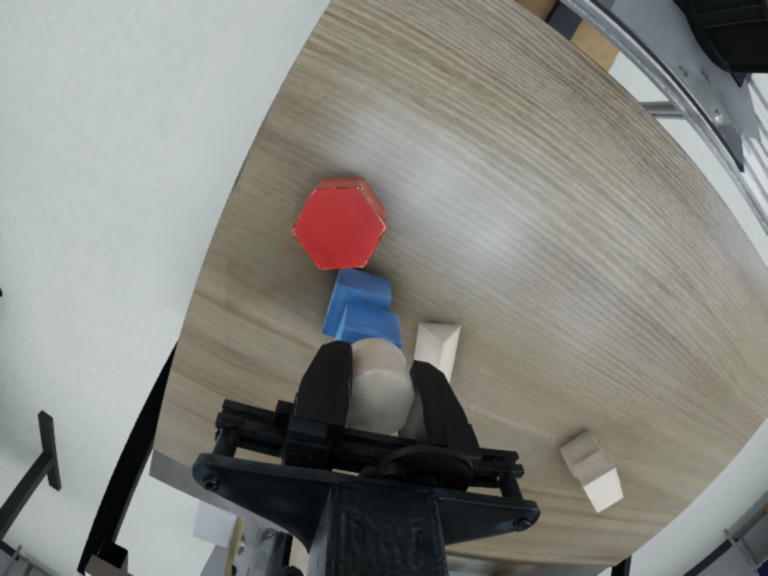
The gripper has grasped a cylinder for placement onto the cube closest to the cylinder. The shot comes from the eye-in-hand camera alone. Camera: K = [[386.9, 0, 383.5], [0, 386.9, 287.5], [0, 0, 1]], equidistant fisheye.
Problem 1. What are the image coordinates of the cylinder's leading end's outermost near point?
(373, 336)

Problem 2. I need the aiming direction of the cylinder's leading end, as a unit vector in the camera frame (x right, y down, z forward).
[-0.08, -0.26, 0.96]

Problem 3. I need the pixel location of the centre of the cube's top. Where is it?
(363, 361)

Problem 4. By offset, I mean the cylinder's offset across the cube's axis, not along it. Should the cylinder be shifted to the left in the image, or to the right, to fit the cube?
It should be shifted to the left.

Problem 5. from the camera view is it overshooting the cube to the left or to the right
to the right

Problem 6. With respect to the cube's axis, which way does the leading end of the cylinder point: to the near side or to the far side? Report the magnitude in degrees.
Far side, 7 deg

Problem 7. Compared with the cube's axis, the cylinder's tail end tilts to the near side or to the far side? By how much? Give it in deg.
Near side, 7 deg

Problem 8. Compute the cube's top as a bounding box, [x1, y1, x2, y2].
[326, 326, 403, 392]

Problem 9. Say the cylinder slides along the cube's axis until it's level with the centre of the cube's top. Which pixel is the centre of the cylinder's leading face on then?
(372, 357)

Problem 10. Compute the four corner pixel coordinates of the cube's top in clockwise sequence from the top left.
(343, 326), (403, 344), (382, 392), (326, 377)

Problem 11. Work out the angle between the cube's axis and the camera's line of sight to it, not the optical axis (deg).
33 deg

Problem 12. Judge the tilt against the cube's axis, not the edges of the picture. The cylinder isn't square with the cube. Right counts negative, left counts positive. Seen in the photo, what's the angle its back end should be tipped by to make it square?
3°

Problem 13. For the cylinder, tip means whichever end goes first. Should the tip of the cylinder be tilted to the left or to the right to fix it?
The tip should be tilted to the right.

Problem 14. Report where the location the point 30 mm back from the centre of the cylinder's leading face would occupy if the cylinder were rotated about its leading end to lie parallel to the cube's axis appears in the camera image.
(372, 413)

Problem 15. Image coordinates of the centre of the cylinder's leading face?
(372, 368)

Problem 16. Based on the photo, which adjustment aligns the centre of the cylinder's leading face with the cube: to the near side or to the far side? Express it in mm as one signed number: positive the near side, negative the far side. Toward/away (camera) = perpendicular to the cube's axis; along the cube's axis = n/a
-2.2

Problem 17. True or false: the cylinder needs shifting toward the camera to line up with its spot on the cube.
False

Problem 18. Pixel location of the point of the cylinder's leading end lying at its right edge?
(406, 367)
